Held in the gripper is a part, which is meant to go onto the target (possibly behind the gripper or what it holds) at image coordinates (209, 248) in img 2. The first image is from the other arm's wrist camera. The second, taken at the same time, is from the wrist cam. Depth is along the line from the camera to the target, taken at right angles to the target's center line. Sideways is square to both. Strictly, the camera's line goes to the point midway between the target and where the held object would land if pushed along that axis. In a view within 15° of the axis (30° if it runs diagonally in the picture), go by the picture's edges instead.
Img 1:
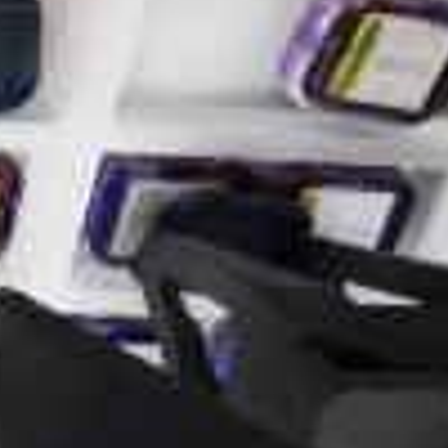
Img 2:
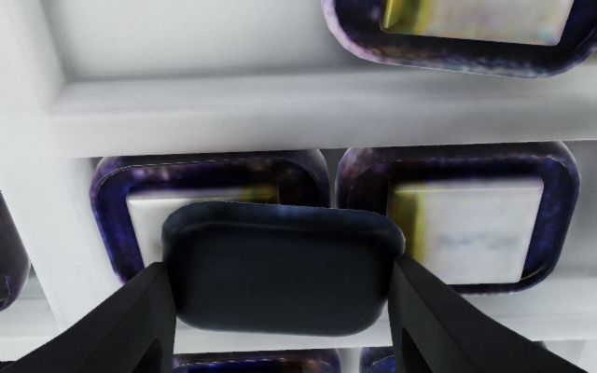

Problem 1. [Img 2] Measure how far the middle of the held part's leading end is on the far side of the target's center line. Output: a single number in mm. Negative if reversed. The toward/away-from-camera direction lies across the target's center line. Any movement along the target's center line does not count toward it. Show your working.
Img 2: leading end at (280, 272), target at (209, 248)
Img 1: leading end at (220, 244), target at (170, 223)
Let g be the gap along the axis, d the offset away from img 2's camera, and s the offset to the right in img 2
s ≈ 14.5 mm
In img 2 it looks 2.6 mm out along the axis: 0.68 g + 0.73 d - 0.06 s = 2.6
In img 1 it looks 6.8 mm across the axis (right is positive): -0.83 d + 0.56 s = 6.8
Solving: g = 3.4 mm, d = 1.6 mm
=> 1.6

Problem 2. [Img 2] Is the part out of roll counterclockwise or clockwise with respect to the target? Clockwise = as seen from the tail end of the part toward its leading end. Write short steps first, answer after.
Across its leading end, its midline runs from (162, 266) to (393, 278)
Matched to the target, that would run from (165, 277) to (396, 267)
So it's rolled about 9° clockwise
=> clockwise

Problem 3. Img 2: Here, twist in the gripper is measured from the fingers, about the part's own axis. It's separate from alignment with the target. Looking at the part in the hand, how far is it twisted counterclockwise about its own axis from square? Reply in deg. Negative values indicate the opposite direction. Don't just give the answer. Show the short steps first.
Across its leading end, its midline runs from (162, 266) to (393, 278)
Square in the fingers, that would run from (164, 275) to (395, 269)
So it's rolled about 7° clockwise
=> -7

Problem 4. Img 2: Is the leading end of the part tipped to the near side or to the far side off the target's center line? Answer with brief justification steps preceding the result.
If it were straight, the part would be seen about 44° from end-on
It's seen about 52° from end-on
Its tail end leans 52 - 44 = 8° to the far side, so its leading end points to the near side
=> near side

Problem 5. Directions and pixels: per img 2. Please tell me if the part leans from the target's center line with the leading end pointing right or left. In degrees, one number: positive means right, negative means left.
-1
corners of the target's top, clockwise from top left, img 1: (133, 182), (232, 186), (206, 263), (109, 260)
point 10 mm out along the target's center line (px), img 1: (189, 245)
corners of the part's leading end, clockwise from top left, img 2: (157, 196), (416, 213), (375, 331), (167, 321)
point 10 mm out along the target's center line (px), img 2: (203, 284)
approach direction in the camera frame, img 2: [-0.01, -0.59, 0.81]
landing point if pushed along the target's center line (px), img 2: (280, 260)
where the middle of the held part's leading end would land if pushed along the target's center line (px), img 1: (213, 236)

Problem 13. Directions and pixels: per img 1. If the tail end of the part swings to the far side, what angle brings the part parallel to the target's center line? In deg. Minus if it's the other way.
-5

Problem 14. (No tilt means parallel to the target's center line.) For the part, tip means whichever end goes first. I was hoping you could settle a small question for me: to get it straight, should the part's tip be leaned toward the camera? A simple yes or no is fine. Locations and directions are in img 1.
No

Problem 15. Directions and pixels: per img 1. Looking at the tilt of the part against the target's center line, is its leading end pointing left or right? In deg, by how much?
right, 5°

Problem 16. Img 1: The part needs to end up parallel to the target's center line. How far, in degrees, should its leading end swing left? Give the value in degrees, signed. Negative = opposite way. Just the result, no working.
5
